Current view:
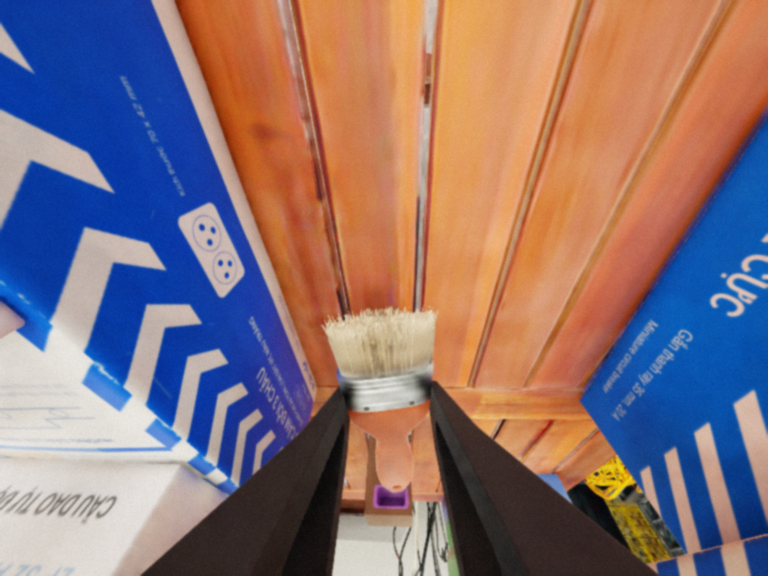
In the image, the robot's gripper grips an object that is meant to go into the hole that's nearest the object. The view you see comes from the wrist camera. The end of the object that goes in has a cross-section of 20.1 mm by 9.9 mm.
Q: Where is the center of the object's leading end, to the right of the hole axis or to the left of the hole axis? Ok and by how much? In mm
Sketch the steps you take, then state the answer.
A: Leading end at (396, 486), hole at (390, 496)
Gap along the axis ≈ 23.0 mm
Pushed straight in, it lands at (397, 496)
Its miss has a component of 6.8 px right
Scale that way ≈ 1.31 px/mm
Offset = 6.8 / 1.31 = 5.2 mm
Answer: right, 5.2 mm
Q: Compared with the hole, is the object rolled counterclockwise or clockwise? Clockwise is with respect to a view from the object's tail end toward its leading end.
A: counterclockwise
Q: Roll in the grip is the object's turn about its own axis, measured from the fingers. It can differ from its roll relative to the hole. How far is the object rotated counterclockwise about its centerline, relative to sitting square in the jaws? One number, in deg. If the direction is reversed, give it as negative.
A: +5
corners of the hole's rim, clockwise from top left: (377, 487), (404, 487), (405, 506), (376, 505)
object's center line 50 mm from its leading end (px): (394, 458)
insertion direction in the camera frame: [0.06, 0.81, 0.58]
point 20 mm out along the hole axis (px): (389, 488)
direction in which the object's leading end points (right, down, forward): [0.06, 0.81, 0.58]
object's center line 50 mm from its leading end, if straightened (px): (394, 459)
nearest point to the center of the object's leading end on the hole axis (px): (389, 486)
